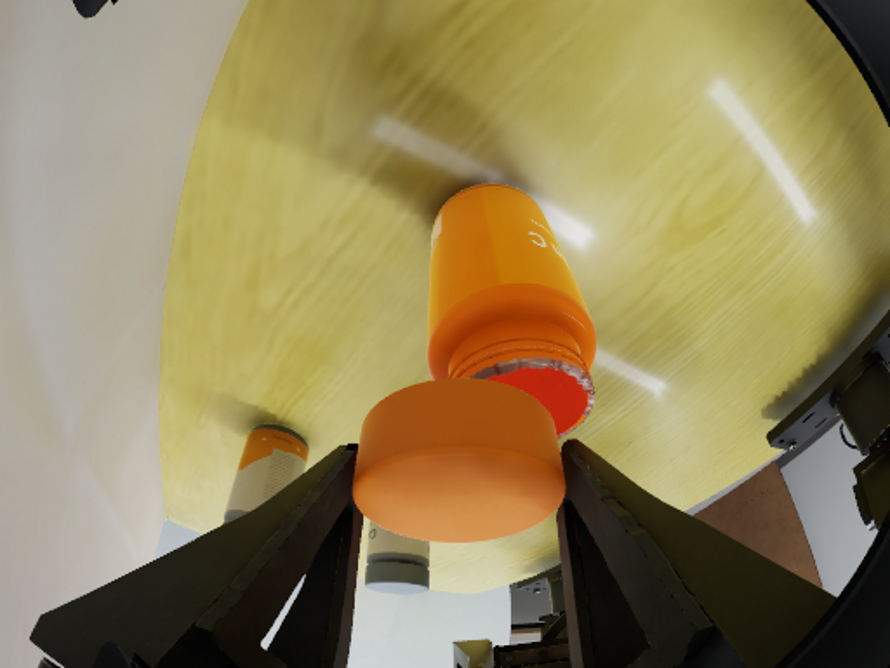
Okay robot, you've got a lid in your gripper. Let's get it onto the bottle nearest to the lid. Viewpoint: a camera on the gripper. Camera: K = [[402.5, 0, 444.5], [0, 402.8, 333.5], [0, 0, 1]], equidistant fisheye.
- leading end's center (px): (458, 443)
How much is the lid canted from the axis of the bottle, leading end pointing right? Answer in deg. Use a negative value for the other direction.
0
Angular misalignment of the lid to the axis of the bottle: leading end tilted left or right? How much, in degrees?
0 degrees
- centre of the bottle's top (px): (523, 412)
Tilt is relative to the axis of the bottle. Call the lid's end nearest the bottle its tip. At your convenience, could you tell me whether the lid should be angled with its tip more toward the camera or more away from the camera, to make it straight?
Toward
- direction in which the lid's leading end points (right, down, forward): [0.01, -0.64, 0.77]
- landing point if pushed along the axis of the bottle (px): (457, 421)
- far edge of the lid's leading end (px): (467, 488)
